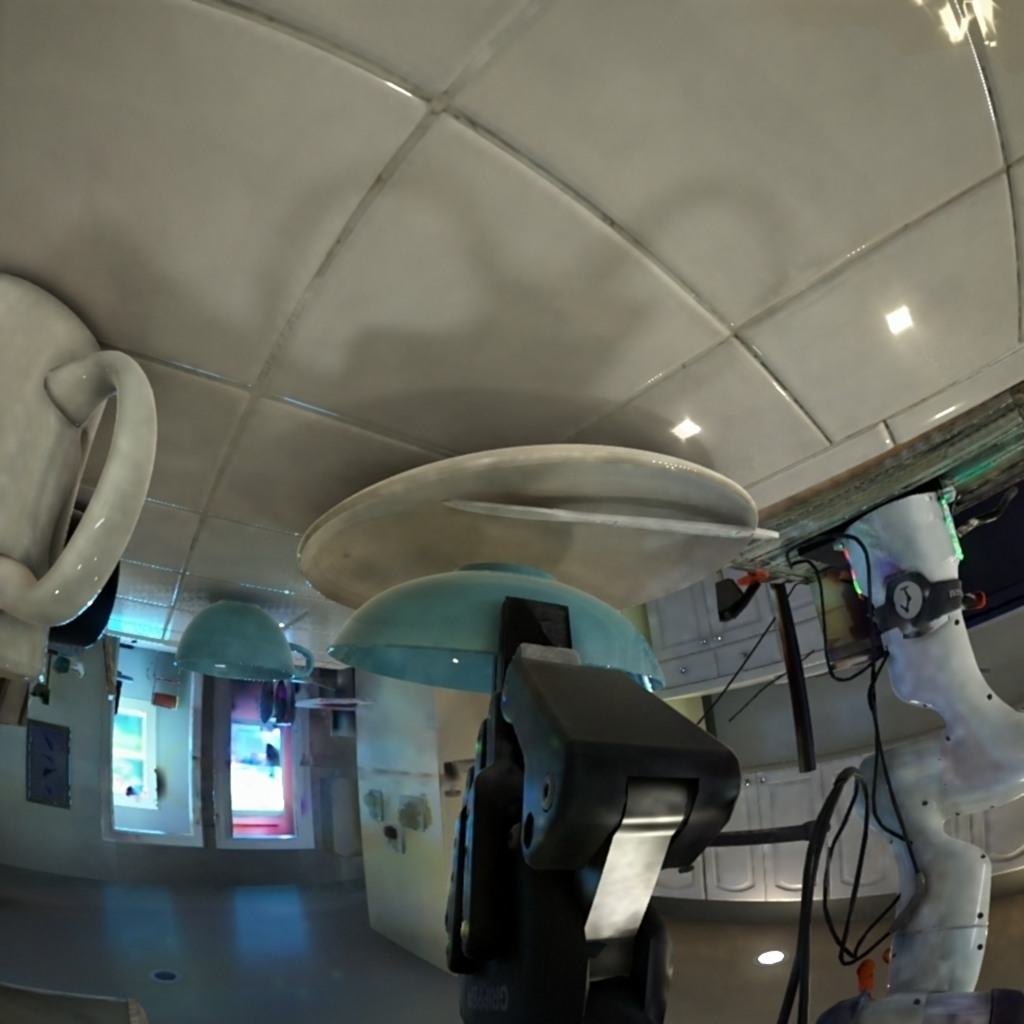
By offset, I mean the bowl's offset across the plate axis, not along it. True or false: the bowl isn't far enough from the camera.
True
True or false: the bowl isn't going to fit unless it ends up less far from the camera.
False
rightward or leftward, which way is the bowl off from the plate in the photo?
leftward
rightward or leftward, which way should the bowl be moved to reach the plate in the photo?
rightward
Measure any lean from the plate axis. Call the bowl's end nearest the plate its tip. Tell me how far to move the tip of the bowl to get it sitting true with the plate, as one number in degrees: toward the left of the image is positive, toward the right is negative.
9°
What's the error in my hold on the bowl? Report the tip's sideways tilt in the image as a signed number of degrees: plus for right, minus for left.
9°
